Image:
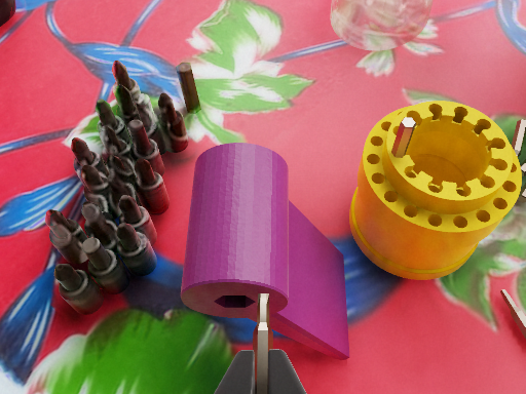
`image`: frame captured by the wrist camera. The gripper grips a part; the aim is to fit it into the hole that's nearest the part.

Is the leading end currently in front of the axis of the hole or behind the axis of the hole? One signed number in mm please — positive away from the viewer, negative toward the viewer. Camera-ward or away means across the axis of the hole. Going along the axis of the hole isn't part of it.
-7.8
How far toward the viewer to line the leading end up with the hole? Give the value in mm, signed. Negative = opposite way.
-7.8
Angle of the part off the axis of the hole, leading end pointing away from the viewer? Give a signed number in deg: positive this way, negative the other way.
-1
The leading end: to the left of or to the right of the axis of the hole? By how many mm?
right, 6.9 mm
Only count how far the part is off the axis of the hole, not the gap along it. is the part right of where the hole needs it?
yes
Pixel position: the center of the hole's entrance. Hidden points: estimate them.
(234, 301)
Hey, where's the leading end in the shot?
(263, 293)
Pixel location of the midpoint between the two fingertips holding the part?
(261, 372)
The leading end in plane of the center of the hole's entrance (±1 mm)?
yes
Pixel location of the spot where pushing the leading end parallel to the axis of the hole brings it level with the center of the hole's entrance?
(263, 291)
